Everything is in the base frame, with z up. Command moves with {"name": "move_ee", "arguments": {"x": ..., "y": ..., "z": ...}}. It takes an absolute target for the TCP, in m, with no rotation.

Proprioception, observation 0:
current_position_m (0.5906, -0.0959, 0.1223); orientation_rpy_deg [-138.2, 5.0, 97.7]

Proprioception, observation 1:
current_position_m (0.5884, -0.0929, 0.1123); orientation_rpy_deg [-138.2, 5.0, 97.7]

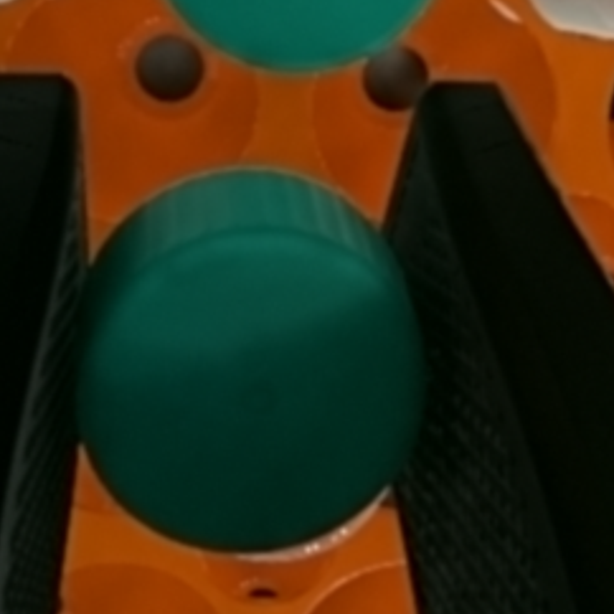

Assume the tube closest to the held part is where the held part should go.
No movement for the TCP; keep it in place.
{"name": "move_ee", "arguments": {"x": 0.5884, "y": -0.0929, "z": 0.1123}}
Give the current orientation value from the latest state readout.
[-138.2, 5.0, 97.7]
